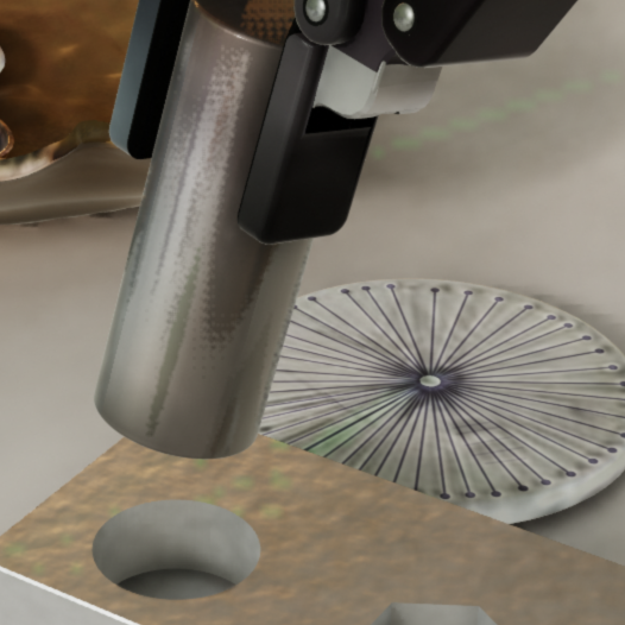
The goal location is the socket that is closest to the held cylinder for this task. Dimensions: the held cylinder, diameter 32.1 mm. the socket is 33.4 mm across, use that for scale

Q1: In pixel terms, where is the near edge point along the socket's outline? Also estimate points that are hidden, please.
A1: [176, 599]
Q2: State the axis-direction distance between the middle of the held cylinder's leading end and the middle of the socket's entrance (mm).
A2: 31.3
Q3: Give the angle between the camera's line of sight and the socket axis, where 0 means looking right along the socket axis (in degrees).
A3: 54
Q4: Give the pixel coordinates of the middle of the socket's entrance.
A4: [176, 548]
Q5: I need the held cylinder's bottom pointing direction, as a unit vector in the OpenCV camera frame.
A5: [-0.24, 0.85, 0.47]
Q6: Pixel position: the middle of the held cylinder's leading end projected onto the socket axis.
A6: [176, 415]
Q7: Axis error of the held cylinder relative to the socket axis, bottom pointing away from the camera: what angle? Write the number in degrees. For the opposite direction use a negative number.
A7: -4
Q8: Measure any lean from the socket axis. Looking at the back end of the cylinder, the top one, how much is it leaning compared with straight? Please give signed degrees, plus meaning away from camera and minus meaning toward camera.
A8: +4°
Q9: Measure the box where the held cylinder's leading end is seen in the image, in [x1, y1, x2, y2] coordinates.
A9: [92, 373, 256, 460]
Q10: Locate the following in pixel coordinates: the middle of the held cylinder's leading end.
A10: [175, 415]
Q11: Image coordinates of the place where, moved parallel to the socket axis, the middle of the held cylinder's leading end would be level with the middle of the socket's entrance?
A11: [174, 548]
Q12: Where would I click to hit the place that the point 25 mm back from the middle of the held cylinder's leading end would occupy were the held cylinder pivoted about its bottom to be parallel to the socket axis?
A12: [175, 302]
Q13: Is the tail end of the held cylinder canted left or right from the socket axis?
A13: right
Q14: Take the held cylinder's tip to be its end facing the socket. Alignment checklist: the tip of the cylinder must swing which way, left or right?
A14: right
